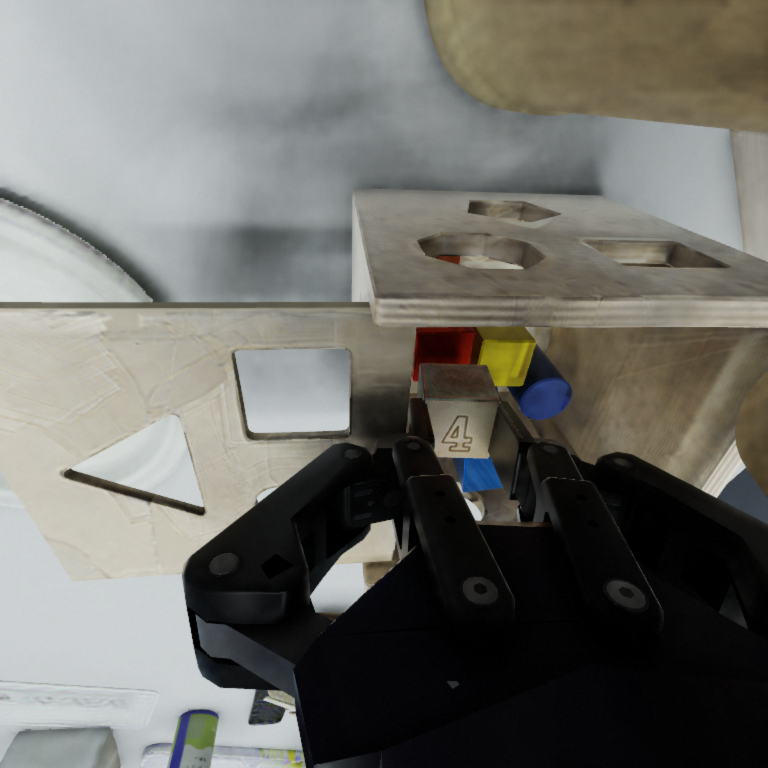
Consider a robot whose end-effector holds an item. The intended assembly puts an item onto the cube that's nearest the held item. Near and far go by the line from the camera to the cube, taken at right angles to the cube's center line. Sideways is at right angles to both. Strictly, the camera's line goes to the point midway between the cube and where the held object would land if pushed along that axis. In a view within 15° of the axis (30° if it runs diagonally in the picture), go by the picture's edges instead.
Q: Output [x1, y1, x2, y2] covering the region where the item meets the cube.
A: [370, 310, 530, 470]
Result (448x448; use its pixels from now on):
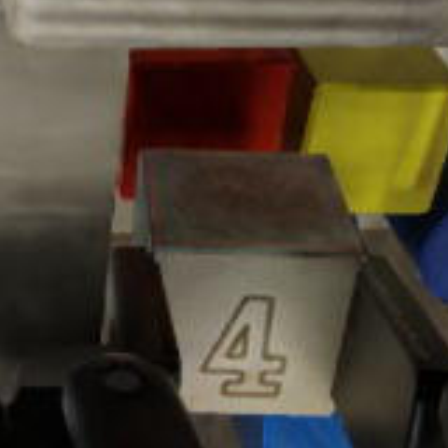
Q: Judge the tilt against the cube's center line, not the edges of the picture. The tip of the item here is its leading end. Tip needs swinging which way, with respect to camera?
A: Toward the camera.
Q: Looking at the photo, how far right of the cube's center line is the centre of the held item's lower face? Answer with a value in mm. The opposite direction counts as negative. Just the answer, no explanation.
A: -3.1
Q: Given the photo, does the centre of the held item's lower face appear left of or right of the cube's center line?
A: Left
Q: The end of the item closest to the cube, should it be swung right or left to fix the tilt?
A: It should be swung left.
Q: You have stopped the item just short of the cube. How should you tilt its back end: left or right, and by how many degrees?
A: Right, 5°
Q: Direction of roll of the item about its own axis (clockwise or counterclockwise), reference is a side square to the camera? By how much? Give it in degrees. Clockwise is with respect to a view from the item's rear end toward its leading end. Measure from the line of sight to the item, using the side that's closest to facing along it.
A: Clockwise, 16°
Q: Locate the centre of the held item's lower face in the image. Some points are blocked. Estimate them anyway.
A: (223, 228)
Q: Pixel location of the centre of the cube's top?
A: (205, 133)
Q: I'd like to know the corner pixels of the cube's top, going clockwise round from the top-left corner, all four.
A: (130, 63), (296, 59), (273, 197), (119, 203)
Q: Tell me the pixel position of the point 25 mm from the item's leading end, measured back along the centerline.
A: (244, 325)
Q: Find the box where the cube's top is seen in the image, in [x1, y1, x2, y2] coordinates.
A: [119, 59, 296, 203]
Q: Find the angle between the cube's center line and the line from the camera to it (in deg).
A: 34°
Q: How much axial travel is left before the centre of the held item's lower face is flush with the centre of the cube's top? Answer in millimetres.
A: 26.6 mm
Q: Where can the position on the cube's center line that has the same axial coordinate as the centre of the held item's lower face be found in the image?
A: (241, 220)
